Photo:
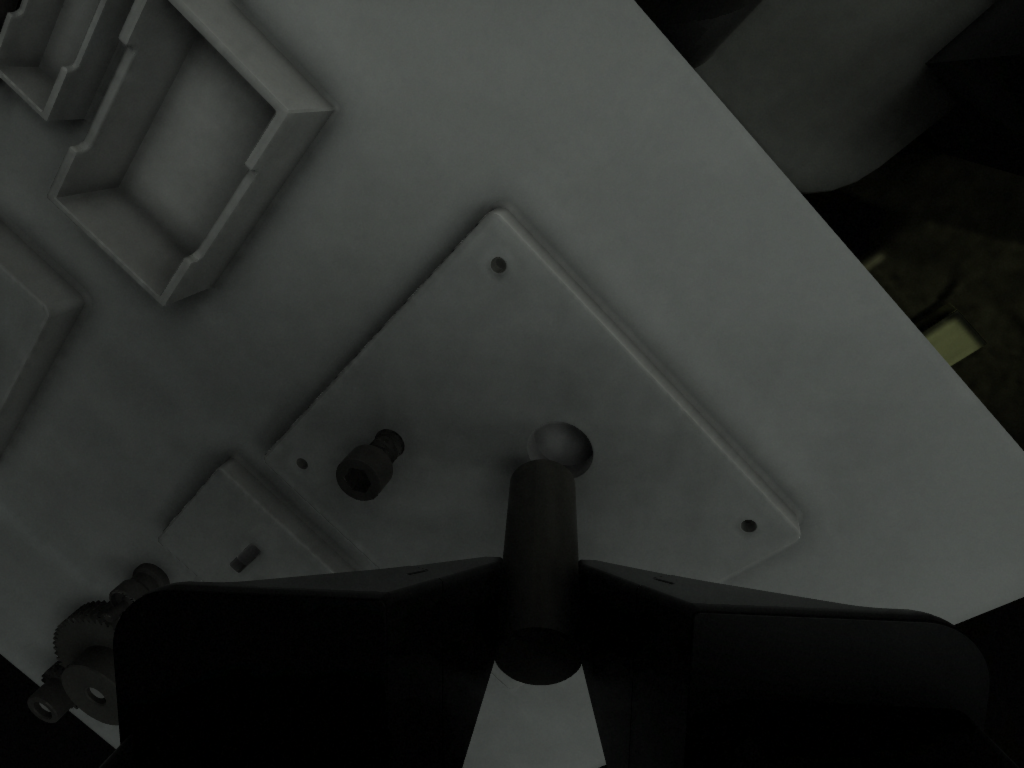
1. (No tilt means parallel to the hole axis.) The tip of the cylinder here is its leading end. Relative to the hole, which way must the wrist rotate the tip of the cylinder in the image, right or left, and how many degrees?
Right, 13.0 degrees
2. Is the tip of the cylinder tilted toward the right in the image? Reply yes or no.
no
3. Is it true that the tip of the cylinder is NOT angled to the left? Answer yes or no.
no
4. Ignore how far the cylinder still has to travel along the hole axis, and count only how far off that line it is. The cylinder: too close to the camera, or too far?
Too far
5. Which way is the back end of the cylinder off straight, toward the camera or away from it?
Away from the camera, by 1.8°.
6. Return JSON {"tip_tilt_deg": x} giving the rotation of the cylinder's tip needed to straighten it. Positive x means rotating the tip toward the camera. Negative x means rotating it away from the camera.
{"tip_tilt_deg": -1.8}
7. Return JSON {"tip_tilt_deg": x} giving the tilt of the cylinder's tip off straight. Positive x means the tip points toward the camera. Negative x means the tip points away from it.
{"tip_tilt_deg": 1.8}
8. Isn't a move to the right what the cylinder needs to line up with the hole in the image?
Yes
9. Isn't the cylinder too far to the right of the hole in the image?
No
